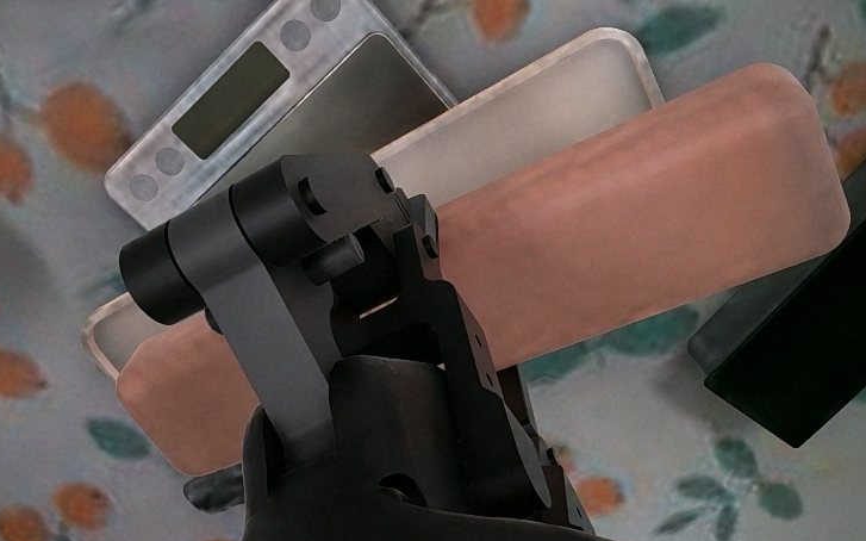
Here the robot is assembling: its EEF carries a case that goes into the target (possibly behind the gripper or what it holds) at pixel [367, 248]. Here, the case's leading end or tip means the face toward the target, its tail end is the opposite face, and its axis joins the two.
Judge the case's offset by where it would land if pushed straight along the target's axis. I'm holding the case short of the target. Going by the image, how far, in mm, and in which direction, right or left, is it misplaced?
19.7 mm, right

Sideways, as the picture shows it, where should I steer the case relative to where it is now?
Further left

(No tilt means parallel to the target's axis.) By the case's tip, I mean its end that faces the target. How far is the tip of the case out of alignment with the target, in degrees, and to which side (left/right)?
11.3 degrees, right

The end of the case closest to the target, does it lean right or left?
It leans right.

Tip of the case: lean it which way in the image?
Left

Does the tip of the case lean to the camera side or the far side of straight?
It leans to the camera side, by 5.4°.
